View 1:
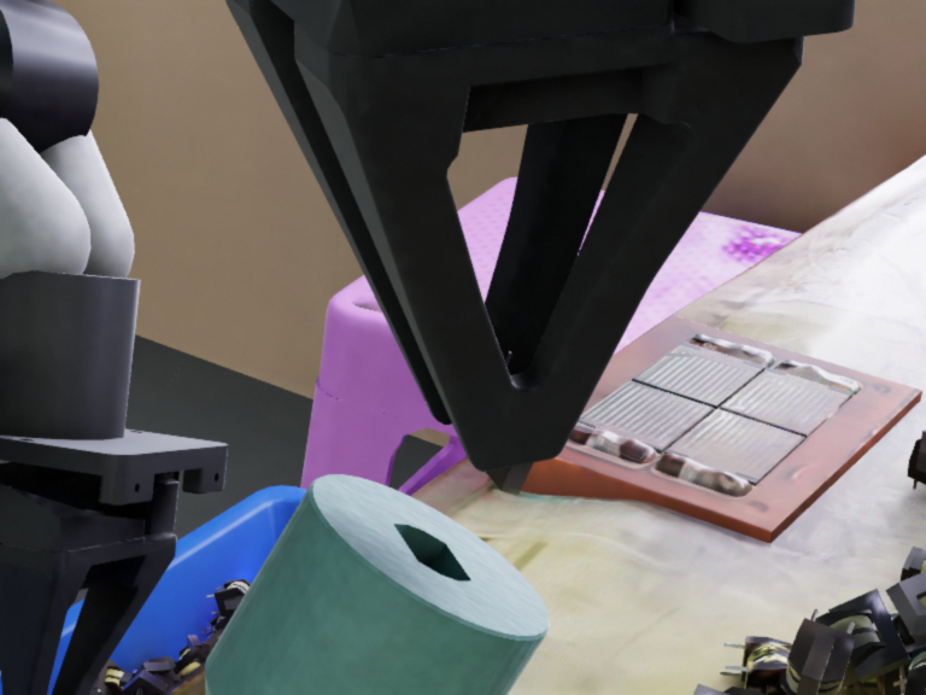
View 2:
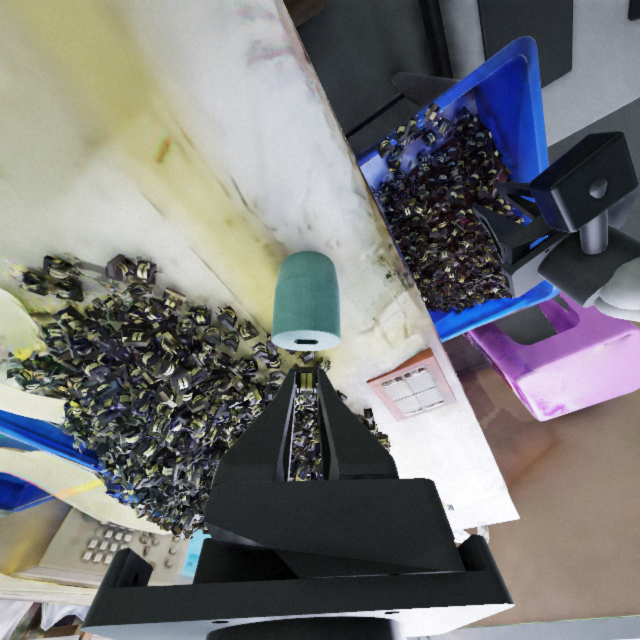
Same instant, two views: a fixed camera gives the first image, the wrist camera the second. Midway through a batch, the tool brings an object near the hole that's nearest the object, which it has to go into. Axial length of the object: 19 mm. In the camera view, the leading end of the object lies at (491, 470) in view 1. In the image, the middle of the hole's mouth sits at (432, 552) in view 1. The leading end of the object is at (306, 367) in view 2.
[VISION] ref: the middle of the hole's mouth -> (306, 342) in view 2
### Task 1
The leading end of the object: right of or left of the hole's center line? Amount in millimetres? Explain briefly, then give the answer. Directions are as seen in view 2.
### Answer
Leading end at (306, 367), hole at (306, 342)
Gap along the axis ≈ 16.4 mm
Pushed straight in, it lands at (307, 342)
Its miss has a component of 1.1 px right
Scale that way ≈ 1.54 px/mm
Offset = 1.1 / 1.54 = 0.7 mm
=> 0.7 mm right

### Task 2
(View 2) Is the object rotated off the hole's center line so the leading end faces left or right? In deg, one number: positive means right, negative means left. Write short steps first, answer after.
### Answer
Leading end at (306, 367)
10 mm back along its center line: (306, 383)
If it were straight, that would be at (306, 384)
The difference has a component of 0.1 px right
At about 1.63 px/mm, that's 0.1 / 1.63 = 0.1 mm
Its rear end leans asin(0.1 / 10) = 1° that way, so its leading end points left
=> -1

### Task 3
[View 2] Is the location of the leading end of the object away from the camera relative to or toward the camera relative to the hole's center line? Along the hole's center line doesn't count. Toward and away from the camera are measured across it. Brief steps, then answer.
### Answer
View 2: leading end at (306, 367), hole at (306, 342)
View 1: leading end at (491, 470), hole at (432, 552)
Let g be the gap along the axis, d the offset away from view 2's camera, and s the offset to the right in view 2
s ≈ 0.7 mm
In view 2 it looks 16.2 mm out along the axis: 0.96 g + 0.29 d = 16.2
In view 1 it looks 1.1 mm across the axis (right is positive): 0.82 d - 0.57 s = 1.1
Solving: g = 16.3 mm, d = 1.8 mm
=> Away

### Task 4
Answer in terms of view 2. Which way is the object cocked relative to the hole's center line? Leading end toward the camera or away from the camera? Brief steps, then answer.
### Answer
If it were straight, the object would be seen about 78° from end-on
It's seen about 70° from end-on
Its rear end leans 78 - 70 = 8° toward the camera, so its leading end points away from the camera
=> Away
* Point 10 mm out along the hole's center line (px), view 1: (463, 501)
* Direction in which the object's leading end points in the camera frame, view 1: [-0.39, 0.88, 0.26]
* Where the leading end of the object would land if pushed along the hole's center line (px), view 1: (439, 553)

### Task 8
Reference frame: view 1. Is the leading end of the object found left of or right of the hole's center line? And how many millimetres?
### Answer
1.1 mm right

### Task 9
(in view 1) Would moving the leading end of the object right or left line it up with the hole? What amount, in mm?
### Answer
1.1 mm left

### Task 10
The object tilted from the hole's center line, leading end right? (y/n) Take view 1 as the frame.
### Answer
Yes
